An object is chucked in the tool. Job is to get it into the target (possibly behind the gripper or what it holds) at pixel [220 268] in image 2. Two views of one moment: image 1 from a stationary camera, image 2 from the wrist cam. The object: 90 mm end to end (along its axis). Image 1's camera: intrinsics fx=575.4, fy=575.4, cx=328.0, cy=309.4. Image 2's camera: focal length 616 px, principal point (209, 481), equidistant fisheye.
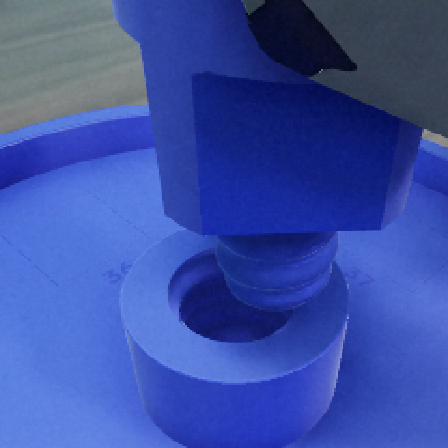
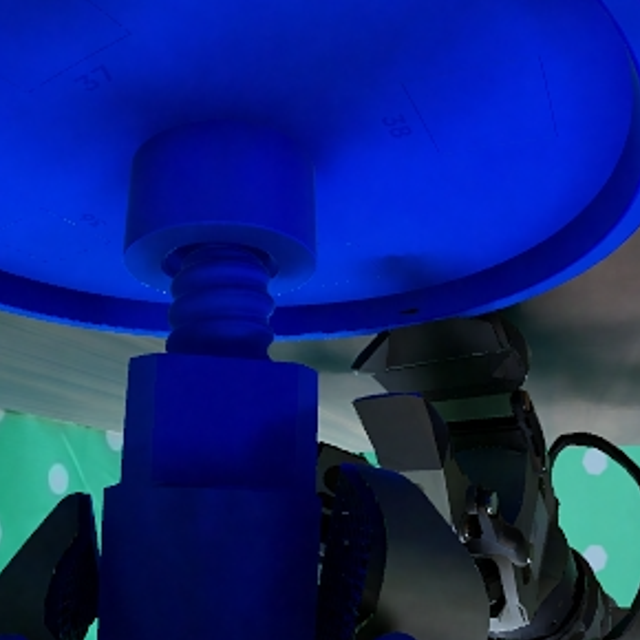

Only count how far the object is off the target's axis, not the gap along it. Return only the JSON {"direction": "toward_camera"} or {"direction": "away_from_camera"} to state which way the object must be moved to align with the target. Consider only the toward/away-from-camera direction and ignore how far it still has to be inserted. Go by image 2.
{"direction": "away_from_camera"}
